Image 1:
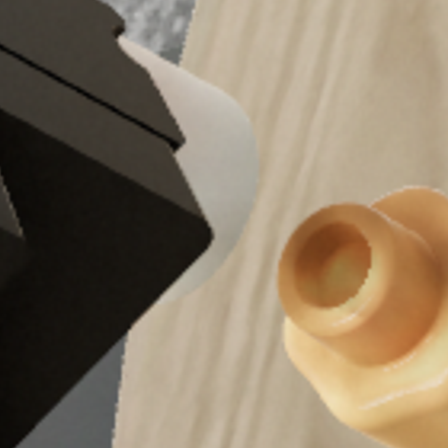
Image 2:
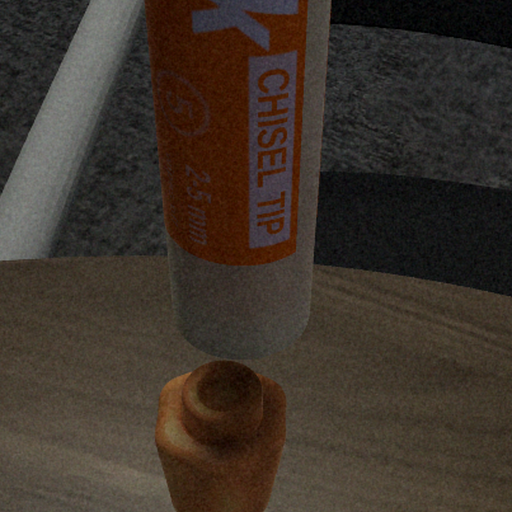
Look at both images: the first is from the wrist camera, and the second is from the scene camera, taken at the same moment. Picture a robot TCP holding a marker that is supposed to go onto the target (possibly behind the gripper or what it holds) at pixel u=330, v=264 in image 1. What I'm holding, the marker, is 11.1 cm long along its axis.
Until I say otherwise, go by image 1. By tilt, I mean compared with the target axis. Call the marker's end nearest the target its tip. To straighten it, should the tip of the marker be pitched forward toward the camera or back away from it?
The tip should be pitched back away from the camera.
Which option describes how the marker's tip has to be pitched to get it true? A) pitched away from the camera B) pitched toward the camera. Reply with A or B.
A
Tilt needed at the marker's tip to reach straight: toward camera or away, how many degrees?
Away, 2°
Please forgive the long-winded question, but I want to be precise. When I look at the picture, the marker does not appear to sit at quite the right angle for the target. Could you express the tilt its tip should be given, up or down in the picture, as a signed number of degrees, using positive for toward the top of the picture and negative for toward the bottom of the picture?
-5°
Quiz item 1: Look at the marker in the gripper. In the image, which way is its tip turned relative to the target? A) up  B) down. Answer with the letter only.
A
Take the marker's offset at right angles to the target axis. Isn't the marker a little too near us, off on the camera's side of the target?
No
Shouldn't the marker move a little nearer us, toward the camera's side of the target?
Yes
